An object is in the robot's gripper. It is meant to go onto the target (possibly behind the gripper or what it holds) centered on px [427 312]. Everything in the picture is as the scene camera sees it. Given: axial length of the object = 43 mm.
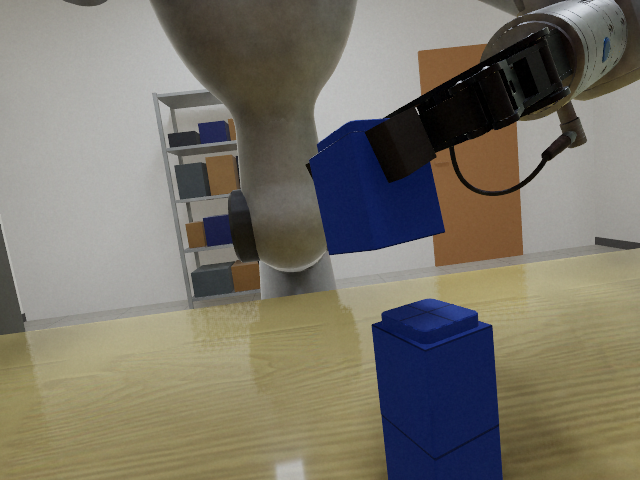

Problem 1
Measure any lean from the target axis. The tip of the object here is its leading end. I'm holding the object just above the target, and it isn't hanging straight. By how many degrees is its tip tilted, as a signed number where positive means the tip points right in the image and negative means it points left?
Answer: 7°
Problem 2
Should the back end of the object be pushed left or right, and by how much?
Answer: Right, 7°
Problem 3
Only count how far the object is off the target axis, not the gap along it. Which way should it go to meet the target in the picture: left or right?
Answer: Right
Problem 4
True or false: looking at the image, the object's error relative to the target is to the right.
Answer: False
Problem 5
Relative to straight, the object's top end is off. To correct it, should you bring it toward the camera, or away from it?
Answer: toward
